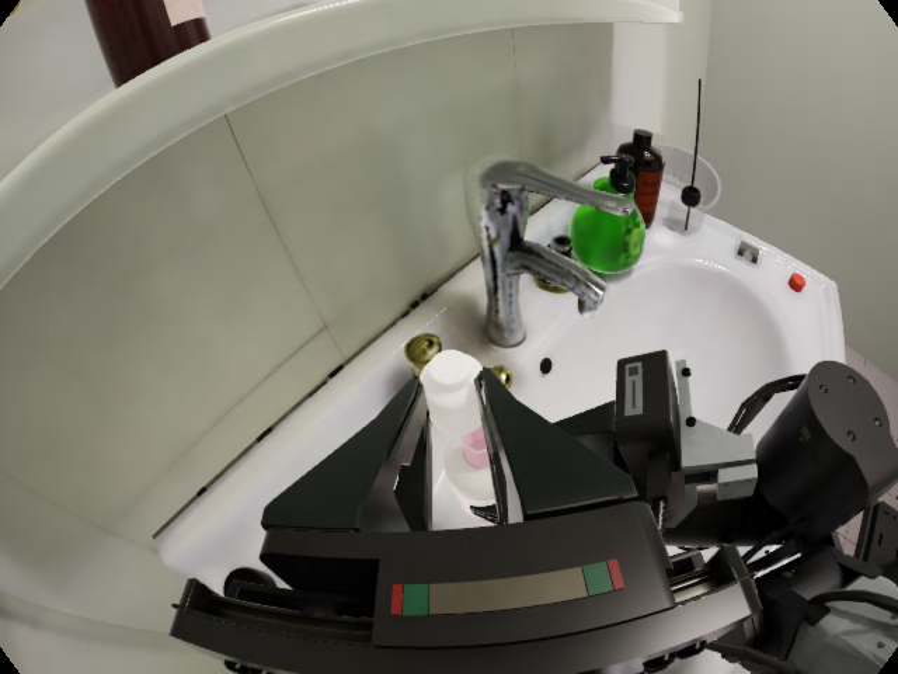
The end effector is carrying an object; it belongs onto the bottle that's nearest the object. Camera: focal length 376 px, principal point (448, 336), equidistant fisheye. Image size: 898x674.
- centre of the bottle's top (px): (479, 436)
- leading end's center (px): (458, 408)
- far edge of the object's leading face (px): (453, 383)
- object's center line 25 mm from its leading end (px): (450, 373)
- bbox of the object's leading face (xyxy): [428, 383, 488, 435]
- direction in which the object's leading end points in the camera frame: [0.13, 0.63, 0.77]
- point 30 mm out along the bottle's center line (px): (474, 405)
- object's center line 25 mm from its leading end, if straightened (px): (449, 372)
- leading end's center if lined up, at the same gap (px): (473, 400)
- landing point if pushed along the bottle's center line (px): (466, 442)

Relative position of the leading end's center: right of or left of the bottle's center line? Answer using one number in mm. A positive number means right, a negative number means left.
-6.5

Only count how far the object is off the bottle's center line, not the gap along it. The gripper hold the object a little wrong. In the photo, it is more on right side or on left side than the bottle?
Left side

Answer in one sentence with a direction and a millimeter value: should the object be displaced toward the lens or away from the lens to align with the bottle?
It should be displaced 2.1 mm away from the lens.
